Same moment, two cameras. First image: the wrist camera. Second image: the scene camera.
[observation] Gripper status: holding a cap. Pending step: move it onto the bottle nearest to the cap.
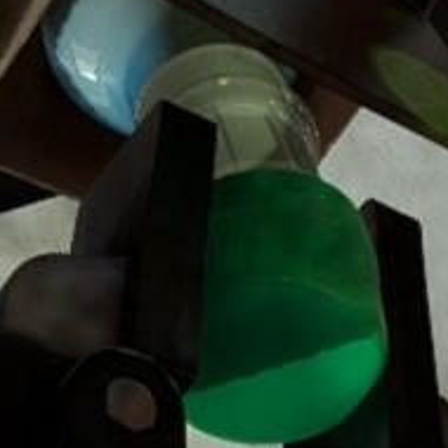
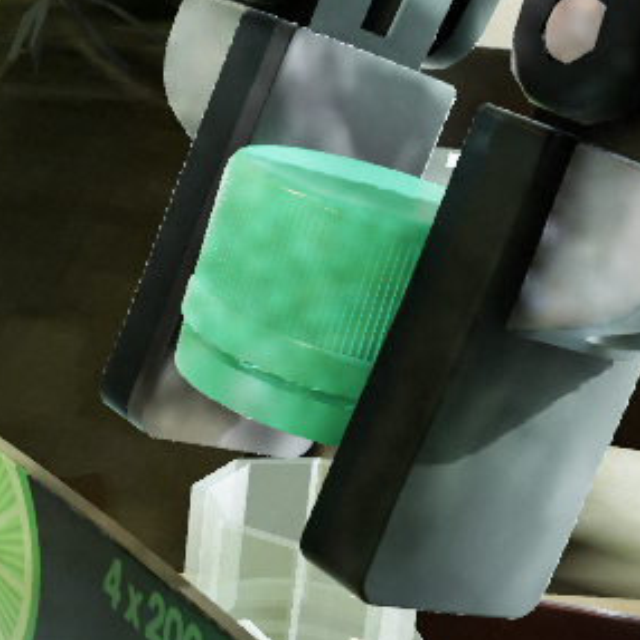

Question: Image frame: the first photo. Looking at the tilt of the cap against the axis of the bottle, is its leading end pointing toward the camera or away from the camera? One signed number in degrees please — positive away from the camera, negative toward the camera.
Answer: -4
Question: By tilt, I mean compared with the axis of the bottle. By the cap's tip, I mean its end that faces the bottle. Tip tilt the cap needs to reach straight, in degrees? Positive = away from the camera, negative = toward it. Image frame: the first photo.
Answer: +4°
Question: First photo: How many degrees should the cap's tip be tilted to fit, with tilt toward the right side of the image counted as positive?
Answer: -10°
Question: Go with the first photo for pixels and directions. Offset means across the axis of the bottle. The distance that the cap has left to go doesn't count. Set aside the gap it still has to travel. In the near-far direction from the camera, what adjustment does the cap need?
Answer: Move it farther from the camera.
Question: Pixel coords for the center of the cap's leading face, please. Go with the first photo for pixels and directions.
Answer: [263, 251]
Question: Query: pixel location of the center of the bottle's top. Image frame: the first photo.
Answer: [254, 226]
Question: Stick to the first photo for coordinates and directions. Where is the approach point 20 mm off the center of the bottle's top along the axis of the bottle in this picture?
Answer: [287, 323]
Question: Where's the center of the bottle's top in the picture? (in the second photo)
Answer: [309, 501]
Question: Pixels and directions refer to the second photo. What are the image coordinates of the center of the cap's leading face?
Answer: [318, 397]
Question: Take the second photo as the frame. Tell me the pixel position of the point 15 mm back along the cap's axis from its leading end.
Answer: [369, 228]
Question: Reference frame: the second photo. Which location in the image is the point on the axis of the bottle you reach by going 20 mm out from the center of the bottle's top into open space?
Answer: [333, 284]
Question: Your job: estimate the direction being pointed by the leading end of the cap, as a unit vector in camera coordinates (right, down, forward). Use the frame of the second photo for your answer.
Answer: [-0.26, 0.93, 0.27]
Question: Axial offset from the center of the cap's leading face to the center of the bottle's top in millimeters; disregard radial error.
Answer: 11 mm
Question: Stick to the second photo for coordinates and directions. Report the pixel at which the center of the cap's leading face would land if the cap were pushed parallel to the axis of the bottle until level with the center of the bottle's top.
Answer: [304, 519]
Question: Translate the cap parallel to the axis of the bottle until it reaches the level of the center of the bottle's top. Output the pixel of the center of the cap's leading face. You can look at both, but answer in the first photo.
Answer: [246, 201]
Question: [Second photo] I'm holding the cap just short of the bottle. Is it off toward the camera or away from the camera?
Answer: It's off toward the camera.
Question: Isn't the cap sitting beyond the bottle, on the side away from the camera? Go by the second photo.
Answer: No
